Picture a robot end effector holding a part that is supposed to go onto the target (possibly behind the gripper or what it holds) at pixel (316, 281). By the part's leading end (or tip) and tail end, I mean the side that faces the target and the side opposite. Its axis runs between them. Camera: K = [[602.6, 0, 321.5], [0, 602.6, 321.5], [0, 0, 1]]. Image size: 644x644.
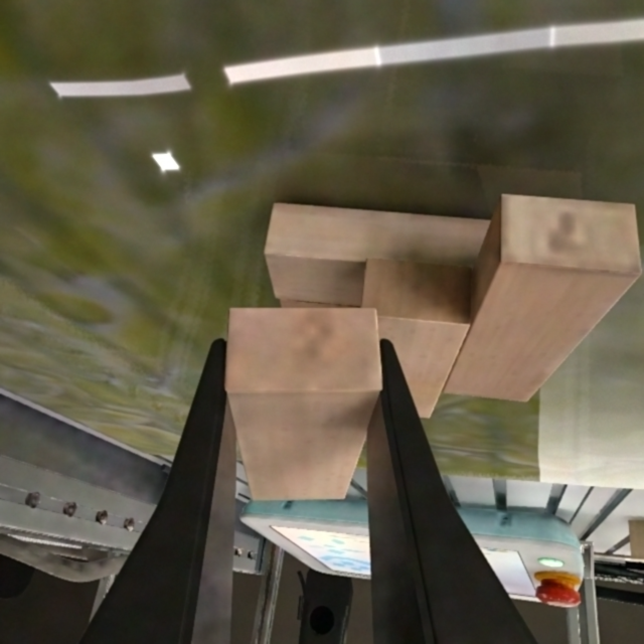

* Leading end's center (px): x=299, y=392
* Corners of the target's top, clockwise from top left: x=262, y=251, x=367, y=261, x=364, y=307, x=273, y=298
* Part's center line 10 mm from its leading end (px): x=300, y=437
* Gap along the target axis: 3.28 cm
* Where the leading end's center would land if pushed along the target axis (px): x=319, y=262
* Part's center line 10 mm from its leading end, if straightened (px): x=293, y=438

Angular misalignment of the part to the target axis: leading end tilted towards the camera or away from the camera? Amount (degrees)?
5 deg away

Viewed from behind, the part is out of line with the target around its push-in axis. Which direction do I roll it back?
Counterclockwise

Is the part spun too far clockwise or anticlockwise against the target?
clockwise

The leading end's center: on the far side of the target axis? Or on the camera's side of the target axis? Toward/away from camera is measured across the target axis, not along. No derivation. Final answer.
Camera's side

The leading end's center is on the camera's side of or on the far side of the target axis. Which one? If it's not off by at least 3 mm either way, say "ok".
Camera's side

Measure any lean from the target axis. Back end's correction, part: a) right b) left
b

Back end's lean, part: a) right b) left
a
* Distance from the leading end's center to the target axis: 0.99 cm
